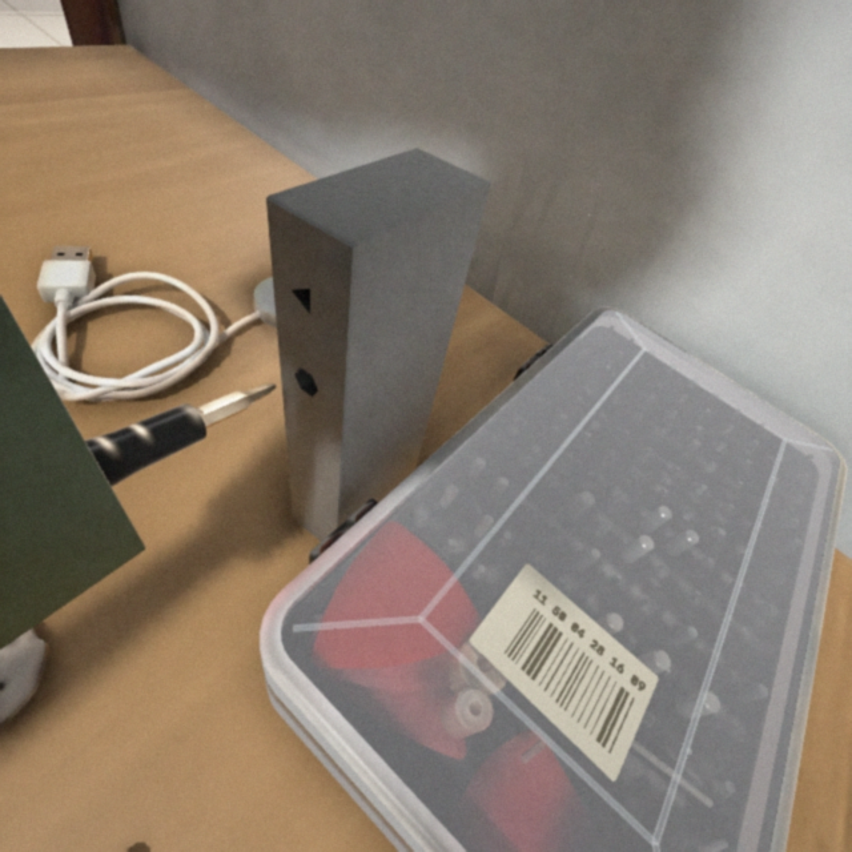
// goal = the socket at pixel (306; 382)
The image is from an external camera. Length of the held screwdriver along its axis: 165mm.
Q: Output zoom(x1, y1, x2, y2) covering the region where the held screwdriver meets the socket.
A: zoom(110, 290, 340, 520)
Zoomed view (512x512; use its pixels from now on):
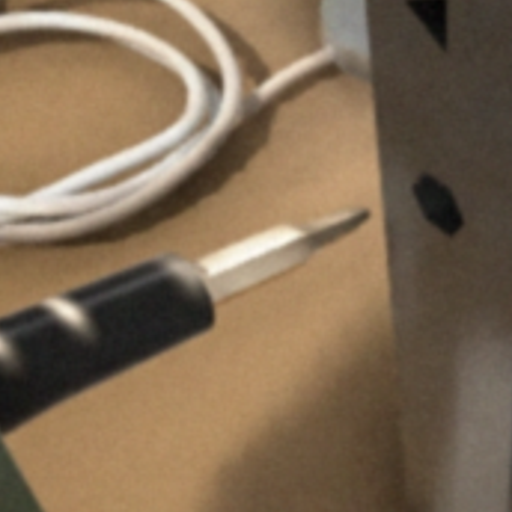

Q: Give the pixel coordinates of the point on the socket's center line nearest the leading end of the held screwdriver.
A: (415, 219)

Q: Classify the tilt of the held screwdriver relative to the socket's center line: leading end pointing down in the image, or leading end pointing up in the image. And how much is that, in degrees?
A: Down, 7 deg

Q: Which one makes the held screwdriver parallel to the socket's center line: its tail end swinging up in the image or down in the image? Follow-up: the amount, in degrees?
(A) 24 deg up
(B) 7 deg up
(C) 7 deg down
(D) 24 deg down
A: C

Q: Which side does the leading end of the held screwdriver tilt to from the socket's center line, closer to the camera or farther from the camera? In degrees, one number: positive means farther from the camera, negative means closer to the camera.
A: 9

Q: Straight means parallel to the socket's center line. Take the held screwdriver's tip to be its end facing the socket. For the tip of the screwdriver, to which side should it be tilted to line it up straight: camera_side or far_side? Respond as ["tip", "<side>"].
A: ["tip", "camera_side"]

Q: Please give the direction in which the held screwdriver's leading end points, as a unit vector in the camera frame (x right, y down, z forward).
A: [0.54, -0.41, 0.73]

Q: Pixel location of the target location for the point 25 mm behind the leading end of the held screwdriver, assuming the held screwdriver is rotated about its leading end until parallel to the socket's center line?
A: (118, 370)

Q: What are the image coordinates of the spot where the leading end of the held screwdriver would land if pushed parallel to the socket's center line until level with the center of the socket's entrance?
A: (389, 198)

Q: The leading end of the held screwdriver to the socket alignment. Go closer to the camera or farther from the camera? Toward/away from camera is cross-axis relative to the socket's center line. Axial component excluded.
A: Closer

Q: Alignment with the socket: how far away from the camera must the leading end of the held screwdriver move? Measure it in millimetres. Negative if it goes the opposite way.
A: -6.8

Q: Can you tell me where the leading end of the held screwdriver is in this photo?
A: (367, 212)

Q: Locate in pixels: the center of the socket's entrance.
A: (437, 204)

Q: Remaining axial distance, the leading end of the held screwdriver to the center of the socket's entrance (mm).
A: 2.6 mm
